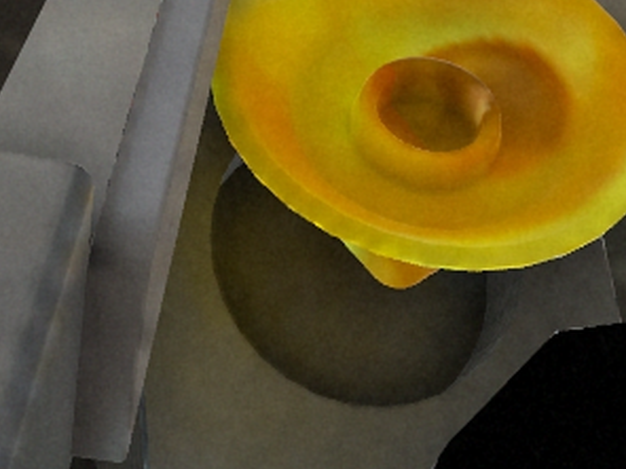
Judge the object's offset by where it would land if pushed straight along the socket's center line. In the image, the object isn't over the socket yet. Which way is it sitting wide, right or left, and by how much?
Right, 1 mm
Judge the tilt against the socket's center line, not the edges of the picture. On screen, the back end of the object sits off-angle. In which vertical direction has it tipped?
Up
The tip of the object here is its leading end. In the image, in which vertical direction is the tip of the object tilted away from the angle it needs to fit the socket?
Down
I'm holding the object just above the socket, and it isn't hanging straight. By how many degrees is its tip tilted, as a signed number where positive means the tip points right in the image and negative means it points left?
5°
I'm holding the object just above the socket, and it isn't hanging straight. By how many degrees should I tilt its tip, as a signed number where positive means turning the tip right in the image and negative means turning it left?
-5°
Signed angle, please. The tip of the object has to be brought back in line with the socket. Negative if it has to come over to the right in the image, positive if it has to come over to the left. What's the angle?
5°
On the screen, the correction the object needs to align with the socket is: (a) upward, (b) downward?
(b) downward
